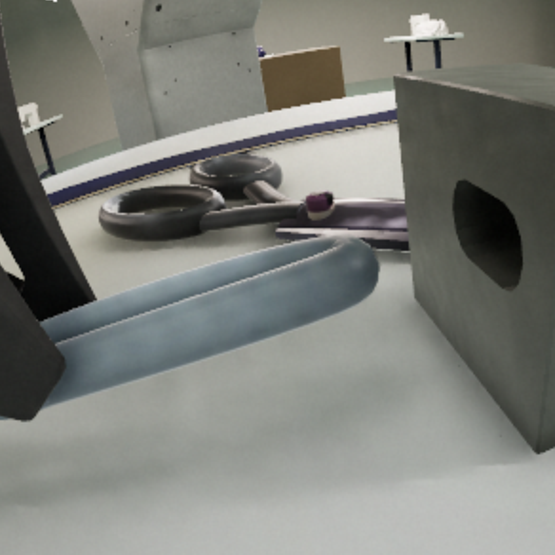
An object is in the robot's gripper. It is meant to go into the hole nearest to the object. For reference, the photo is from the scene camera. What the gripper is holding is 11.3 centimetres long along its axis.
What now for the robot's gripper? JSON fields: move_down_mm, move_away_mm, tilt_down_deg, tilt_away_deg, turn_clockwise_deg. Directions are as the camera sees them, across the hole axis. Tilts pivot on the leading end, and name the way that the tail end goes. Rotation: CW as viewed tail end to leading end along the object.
{"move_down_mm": -0.5, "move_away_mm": -0.3, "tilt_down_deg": -1, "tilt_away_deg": -7, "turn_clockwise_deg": 0}
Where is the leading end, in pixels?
[378, 261]
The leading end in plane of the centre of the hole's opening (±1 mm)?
no
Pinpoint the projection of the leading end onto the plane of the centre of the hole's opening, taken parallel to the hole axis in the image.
[483, 235]
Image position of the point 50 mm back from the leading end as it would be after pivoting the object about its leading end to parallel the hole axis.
[75, 348]
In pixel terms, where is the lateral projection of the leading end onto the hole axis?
[377, 258]
